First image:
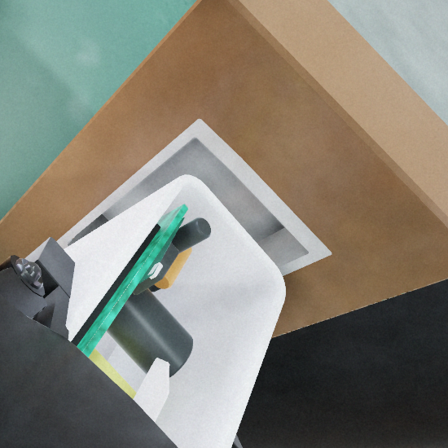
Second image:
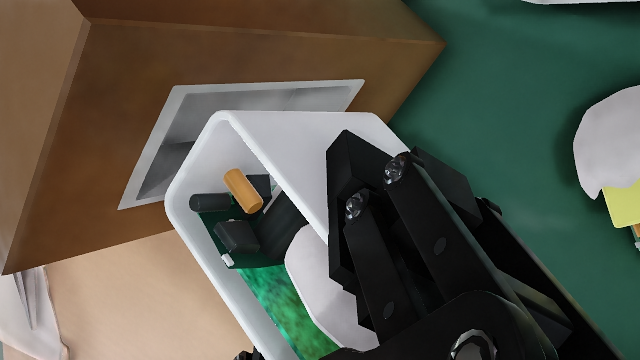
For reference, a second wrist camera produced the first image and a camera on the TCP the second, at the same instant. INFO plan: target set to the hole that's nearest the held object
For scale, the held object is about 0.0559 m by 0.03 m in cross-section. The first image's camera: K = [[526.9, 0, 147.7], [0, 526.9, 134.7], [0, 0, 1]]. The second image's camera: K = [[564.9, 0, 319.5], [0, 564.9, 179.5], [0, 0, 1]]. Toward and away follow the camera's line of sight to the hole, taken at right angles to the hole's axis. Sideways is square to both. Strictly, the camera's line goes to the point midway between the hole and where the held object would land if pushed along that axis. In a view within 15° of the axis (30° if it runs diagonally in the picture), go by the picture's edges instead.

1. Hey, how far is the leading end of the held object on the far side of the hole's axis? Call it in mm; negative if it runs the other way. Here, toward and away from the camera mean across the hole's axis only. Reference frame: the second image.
2.5
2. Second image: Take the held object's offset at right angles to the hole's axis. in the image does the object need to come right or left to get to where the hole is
left
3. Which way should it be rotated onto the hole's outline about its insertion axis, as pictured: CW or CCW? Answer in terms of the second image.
CCW
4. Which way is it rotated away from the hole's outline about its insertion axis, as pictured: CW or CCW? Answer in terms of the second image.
CW
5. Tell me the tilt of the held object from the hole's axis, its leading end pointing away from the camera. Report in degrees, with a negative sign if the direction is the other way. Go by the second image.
1
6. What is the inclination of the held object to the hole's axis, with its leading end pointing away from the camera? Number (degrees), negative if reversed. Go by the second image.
1
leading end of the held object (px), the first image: (151, 266)
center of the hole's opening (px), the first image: (168, 247)
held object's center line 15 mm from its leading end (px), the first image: (117, 317)
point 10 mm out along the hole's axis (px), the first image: (147, 278)
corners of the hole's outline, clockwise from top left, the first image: (65, 244), (196, 135), (311, 252), (148, 327)
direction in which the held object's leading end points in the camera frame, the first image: [0.45, -0.49, 0.75]
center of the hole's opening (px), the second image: (255, 137)
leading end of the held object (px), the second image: (275, 149)
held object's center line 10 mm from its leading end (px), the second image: (299, 178)
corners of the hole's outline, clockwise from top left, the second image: (184, 93), (354, 85), (300, 165), (133, 201)
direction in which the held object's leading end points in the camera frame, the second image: [-0.60, -0.71, 0.37]
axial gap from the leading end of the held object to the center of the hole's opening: 4.7 mm
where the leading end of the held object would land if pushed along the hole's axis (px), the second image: (264, 136)
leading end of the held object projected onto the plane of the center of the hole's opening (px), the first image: (160, 252)
